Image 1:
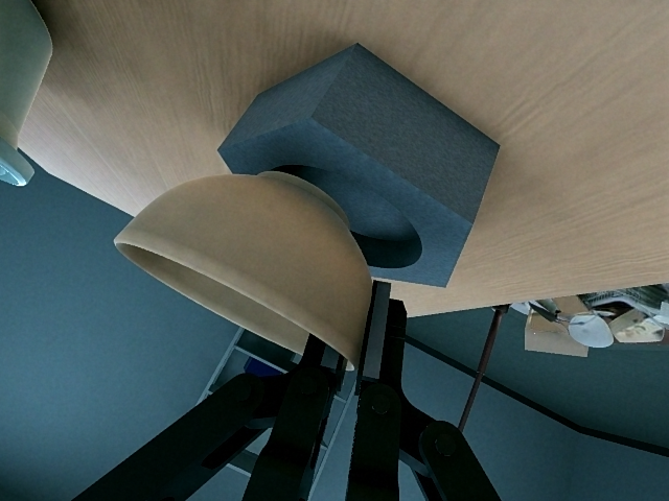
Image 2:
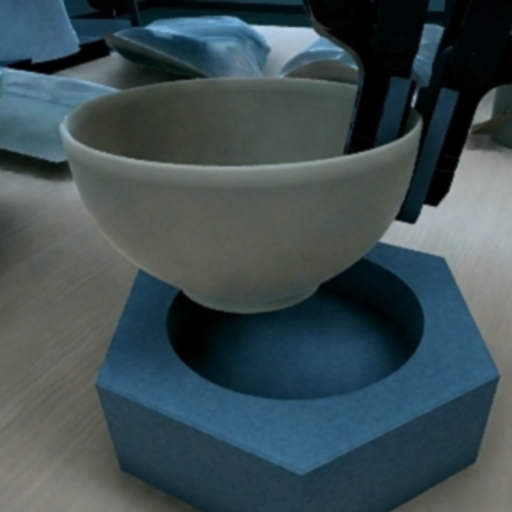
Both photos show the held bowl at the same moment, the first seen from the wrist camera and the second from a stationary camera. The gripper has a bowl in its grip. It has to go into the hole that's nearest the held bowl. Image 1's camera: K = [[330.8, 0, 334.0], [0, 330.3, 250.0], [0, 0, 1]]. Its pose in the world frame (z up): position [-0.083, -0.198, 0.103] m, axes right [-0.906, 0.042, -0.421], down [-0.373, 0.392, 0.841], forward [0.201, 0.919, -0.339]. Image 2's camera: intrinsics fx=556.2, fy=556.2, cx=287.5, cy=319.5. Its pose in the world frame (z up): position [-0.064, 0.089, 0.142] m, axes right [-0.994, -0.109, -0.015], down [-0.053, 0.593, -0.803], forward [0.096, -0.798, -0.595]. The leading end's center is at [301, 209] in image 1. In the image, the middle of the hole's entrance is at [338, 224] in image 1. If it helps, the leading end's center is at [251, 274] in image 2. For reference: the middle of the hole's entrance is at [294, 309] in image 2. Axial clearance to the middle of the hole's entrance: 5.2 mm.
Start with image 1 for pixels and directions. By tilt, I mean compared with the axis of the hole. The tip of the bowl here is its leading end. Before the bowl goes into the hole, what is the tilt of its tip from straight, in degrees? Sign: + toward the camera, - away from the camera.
-3°

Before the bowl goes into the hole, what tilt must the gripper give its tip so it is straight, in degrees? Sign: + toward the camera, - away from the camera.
+3°

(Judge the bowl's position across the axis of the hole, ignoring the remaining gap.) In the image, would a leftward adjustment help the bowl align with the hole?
No

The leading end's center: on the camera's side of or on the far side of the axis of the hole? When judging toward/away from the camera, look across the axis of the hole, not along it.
Camera's side

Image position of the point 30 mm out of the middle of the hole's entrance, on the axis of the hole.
[311, 278]

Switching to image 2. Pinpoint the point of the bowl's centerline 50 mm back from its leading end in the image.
[244, 121]

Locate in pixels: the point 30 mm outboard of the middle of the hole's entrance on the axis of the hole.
[294, 225]

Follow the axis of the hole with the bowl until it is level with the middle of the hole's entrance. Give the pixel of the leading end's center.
[251, 287]

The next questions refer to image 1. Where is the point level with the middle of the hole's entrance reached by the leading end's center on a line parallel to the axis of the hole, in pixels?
[306, 200]

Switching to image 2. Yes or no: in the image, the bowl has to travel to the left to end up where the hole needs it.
No

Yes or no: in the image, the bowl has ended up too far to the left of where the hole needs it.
Yes
